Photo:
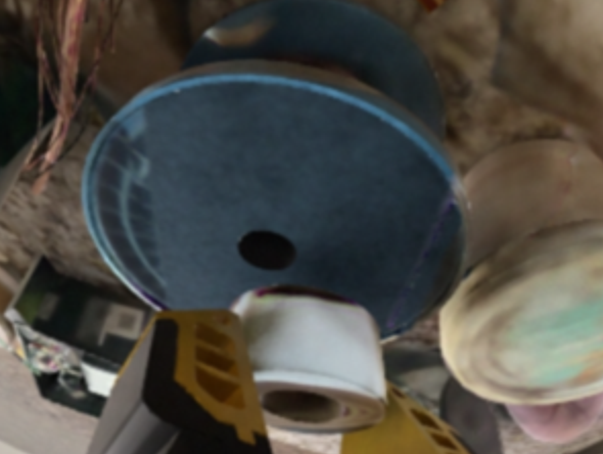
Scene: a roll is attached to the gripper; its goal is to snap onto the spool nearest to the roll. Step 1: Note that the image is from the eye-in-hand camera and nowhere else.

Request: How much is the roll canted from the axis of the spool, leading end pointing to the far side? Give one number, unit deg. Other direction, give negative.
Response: 0
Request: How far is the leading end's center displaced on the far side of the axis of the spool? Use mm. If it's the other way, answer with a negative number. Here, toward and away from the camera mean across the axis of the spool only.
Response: 20
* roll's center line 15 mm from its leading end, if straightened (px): [297, 368]
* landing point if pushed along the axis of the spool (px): [308, 295]
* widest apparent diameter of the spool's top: 378 px
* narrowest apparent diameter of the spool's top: 259 px
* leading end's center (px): [303, 329]
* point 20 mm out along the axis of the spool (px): [256, 301]
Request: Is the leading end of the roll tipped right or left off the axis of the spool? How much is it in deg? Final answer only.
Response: 0°
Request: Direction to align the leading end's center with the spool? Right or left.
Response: left
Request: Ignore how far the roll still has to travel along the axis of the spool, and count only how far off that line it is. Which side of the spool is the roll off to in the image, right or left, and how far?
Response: Right, 16 mm
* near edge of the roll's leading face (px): [315, 285]
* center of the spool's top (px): [268, 252]
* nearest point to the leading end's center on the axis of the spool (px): [260, 287]
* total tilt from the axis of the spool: 0°
